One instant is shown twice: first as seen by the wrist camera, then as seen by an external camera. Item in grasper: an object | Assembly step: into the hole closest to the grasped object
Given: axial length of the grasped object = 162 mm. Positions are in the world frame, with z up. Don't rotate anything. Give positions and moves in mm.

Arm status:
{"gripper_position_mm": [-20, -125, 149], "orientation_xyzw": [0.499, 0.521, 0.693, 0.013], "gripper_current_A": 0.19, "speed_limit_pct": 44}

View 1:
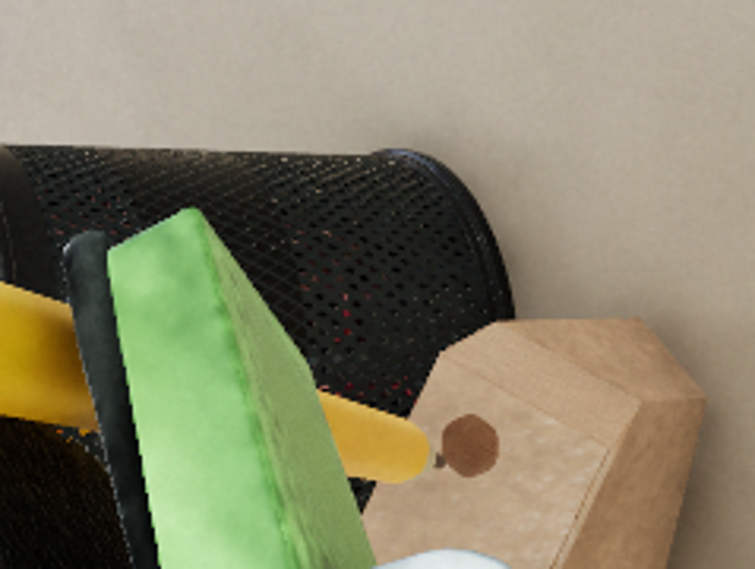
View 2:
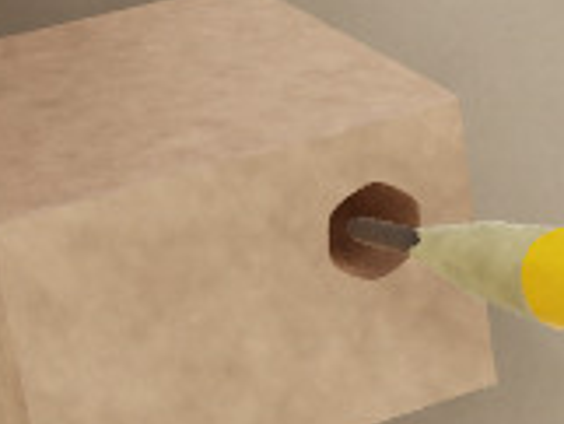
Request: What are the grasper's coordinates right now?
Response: [-20, -125, 149]
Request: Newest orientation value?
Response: [0.499, 0.521, 0.693, 0.013]
